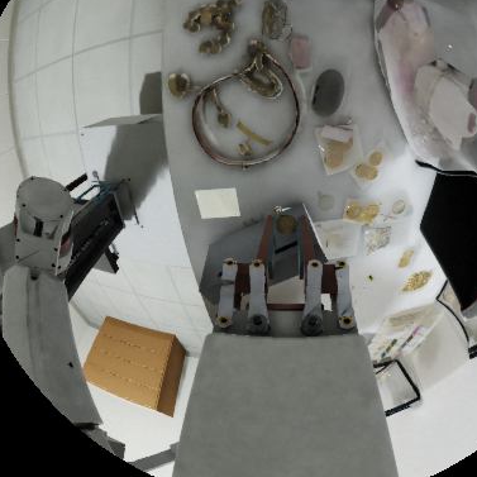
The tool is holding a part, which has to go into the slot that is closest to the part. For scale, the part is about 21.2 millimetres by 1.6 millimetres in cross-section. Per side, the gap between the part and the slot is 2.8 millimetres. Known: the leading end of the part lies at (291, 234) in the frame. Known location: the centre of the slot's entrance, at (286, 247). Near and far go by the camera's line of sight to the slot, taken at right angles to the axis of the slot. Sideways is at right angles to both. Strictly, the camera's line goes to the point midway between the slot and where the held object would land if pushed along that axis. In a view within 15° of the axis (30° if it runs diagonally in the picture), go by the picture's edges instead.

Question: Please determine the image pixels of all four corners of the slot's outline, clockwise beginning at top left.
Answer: (274, 250), (298, 239), (299, 244), (274, 255)
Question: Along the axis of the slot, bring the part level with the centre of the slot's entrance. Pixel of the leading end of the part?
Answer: (296, 243)
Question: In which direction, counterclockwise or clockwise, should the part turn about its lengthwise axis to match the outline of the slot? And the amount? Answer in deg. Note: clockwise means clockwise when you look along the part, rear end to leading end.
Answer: Counterclockwise, 5 degrees
